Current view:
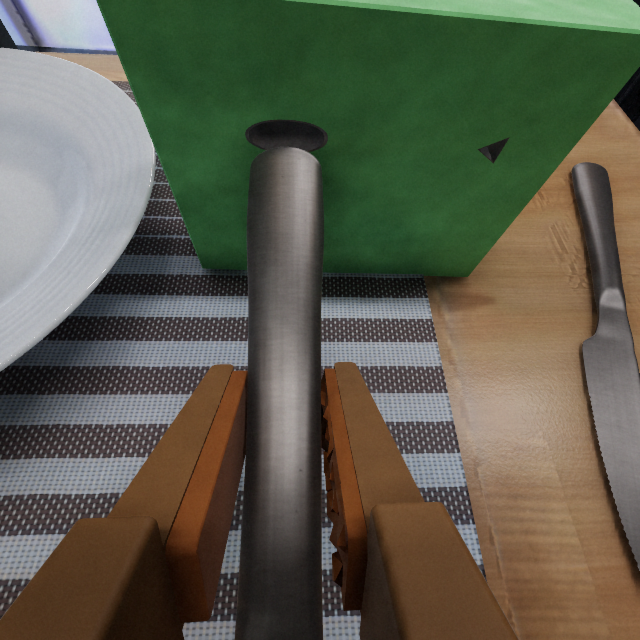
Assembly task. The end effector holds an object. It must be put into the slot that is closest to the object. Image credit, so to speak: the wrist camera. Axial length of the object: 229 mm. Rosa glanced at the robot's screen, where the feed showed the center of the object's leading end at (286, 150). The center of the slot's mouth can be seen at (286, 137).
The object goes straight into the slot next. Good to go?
Yes. It's lined up and straight, so guide it straight in.
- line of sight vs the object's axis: 34°
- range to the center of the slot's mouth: 11.2 cm
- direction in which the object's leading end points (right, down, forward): [-0.03, -0.88, 0.47]
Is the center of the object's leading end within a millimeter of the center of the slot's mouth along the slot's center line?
no
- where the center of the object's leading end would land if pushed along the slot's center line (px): (287, 135)
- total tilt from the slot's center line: 1°
